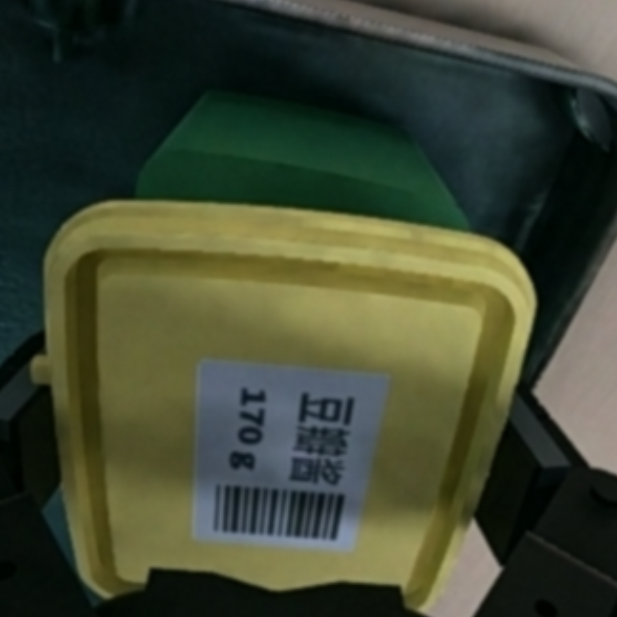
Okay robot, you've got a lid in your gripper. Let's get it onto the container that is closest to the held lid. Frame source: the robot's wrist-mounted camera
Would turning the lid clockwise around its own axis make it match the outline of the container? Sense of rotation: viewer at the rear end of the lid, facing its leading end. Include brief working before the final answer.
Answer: Across its leading end, its midline runs from [42, 416] to [487, 452]
Matched to the container, that would run from [41, 393] to [479, 472]
So it's rolled about 8° anticlockwise
So: Yes

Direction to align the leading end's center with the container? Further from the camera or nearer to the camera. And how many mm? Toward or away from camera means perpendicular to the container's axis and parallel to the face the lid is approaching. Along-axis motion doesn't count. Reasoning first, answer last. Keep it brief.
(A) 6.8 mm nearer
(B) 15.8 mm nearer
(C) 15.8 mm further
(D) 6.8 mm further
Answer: Leading end at [268, 434], container at [277, 341]
Gap along the axis ≈ 34.7 mm
Pushed straight on, it lands at [276, 316]
Its miss has a component of 25.2 px nearer to the camera
Scale that way ≈ 3.7 px/mm
Offset = 25.2 / 3.7 = 6.8 mm
So: D

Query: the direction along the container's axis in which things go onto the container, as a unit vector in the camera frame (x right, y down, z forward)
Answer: [0.00, -0.52, 0.85]
